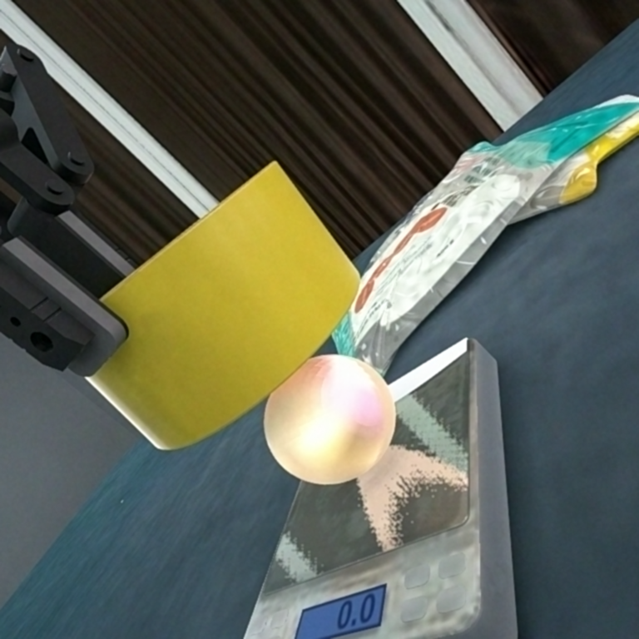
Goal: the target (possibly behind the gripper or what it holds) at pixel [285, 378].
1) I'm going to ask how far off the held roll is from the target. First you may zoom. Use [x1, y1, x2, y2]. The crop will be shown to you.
[60, 170, 410, 520]
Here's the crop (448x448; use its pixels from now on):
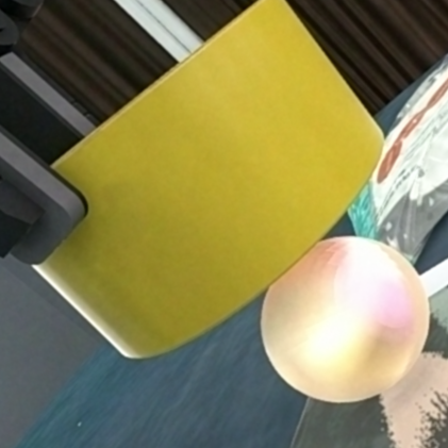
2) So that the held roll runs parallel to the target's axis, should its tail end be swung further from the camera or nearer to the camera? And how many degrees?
further, 6°
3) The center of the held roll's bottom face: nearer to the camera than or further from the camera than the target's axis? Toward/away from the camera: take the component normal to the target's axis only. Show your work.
Leading end at [250, 231], target at [288, 266]
Gap along the axis ≈ 14.9 mm
Pushed straight on, it lands at [285, 262]
Its miss has a component of 5.3 px further from the camera
Scale that way ≈ 0.74 px/mm
Offset = 5.3 / 0.74 = 7.2 mm
So: further
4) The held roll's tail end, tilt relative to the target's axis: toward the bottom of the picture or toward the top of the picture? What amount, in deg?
up, 7°
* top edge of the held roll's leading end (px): [369, 126]
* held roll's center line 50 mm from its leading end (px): [140, 104]
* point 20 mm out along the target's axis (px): [240, 223]
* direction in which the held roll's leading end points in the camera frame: [0.60, 0.75, 0.29]
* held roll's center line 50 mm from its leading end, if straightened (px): [126, 119]
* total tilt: 9°
